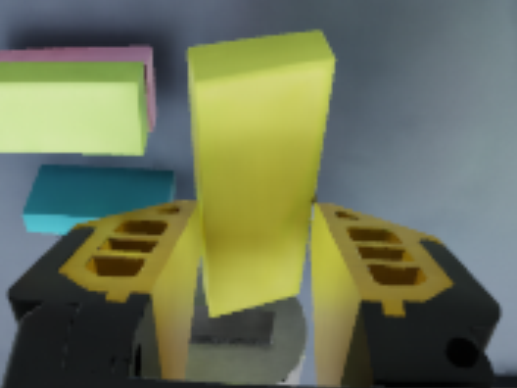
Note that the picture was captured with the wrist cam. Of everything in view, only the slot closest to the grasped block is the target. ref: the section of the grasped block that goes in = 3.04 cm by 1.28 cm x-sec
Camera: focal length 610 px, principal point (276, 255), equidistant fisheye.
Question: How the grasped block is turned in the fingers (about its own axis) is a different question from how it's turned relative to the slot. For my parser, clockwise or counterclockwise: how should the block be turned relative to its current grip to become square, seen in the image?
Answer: clockwise
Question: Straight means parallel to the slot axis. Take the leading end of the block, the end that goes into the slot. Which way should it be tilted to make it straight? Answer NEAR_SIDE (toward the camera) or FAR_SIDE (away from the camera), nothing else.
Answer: NEAR_SIDE
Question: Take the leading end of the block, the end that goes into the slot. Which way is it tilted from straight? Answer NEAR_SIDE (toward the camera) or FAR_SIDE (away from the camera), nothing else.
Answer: FAR_SIDE
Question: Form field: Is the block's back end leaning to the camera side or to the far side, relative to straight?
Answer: The back end leans 4° to the camera side.
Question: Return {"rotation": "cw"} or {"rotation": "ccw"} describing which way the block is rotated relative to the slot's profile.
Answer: {"rotation": "ccw"}
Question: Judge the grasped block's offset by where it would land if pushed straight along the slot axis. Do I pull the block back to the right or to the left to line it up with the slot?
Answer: left
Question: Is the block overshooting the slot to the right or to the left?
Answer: right
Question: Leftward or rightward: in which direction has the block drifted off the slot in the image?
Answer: Rightward
